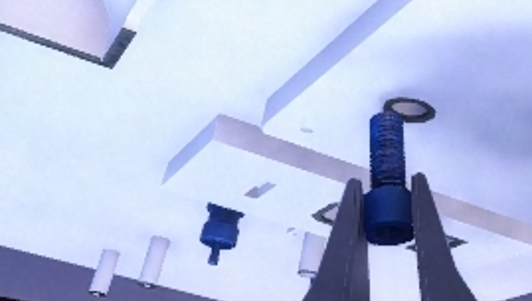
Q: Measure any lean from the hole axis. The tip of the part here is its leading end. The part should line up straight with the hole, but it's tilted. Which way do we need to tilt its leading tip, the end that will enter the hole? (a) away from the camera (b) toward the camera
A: b
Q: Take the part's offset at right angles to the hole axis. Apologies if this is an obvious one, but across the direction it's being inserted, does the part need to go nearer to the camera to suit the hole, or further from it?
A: further
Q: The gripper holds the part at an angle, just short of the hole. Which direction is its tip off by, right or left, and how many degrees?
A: Left, 8.5 degrees
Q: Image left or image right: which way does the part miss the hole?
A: Image left
